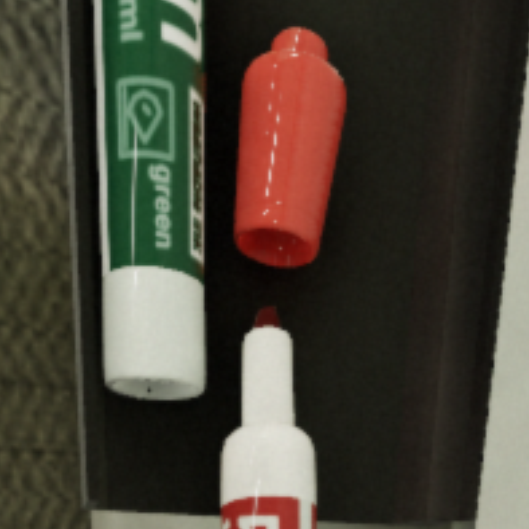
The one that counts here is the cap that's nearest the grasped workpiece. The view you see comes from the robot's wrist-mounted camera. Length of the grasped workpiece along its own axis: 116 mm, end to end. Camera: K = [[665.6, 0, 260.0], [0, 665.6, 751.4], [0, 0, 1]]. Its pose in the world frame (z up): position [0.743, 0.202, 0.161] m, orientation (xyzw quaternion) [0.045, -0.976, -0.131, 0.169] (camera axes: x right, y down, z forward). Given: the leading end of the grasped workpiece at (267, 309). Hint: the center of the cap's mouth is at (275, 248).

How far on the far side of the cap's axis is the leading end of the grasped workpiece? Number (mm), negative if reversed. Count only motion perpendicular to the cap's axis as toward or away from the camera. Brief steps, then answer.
Leading end at (267, 309), cap at (275, 248)
Gap along the axis ≈ 11.6 mm
Pushed straight in, it lands at (276, 234)
Its miss has a component of 13.3 px nearer to the camera
Scale that way ≈ 2.72 px/mm
Offset = 13.3 / 2.72 = 4.9 mm
Answer: -4.9
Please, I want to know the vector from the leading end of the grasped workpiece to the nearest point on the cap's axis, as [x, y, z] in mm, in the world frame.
[-1.6, 0.0, -4.6]
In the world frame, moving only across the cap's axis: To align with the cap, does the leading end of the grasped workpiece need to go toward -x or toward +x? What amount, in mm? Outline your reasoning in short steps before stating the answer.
Move to the right ≈ 0.2 mm, along [-0.96, 0.00, 0.28]
Move further from the camera ≈ 4.9 mm, along [-0.28, -0.01, -0.96]
x: 0.2 × -0.96 + 4.9 × -0.28 = -1.6 mm
Answer: 1.6 mm -x
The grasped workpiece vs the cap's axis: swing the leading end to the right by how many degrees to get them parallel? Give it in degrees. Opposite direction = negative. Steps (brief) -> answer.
Leading end at (267, 309)
30 mm back along its center line: (268, 481)
If it were straight, that would be at (245, 485)
The difference has a component of 22.0 px to the right
At about 5.34 px/mm, that's 22.0 / 5.34 = 4.1 mm
Its back end leans asin(4.1 / 30) = 8° that way, so its leading end points to the left
Answer: 8
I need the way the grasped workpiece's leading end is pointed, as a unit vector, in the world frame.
[0.08, -0.98, -0.19]
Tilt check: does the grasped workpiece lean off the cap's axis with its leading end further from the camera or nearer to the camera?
Further
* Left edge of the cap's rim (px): (238, 241)
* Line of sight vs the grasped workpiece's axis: 62°
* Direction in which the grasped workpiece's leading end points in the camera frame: [-0.01, -1.00, -0.09]
